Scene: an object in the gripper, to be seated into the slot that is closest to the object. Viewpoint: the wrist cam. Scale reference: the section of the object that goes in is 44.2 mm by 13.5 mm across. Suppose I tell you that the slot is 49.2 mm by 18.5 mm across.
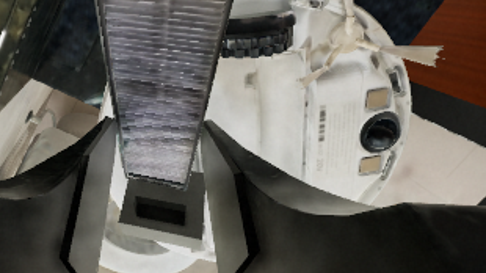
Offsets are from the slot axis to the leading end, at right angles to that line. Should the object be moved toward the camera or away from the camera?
away from the camera
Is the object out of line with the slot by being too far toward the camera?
Yes
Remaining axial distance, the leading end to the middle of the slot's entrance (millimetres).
Unclear from this far: about 99 to 131 mm. A closer look would settle it.
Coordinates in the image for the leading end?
(153, 174)
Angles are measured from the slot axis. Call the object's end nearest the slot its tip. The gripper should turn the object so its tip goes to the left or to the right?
So the tip goes to the right.
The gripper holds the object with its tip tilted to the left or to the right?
The tip is tilted to the left.
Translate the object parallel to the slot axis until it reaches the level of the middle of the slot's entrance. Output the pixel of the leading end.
(159, 222)
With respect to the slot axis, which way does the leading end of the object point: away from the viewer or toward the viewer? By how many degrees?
0°
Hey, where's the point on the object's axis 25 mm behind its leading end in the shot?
(154, 157)
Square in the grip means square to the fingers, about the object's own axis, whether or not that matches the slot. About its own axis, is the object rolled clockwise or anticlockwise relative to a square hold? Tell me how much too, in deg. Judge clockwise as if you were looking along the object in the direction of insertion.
Clockwise, 10°
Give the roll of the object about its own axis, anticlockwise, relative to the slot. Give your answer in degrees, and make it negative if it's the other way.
-1
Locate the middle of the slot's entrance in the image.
(158, 210)
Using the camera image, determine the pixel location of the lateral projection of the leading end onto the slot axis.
(153, 160)
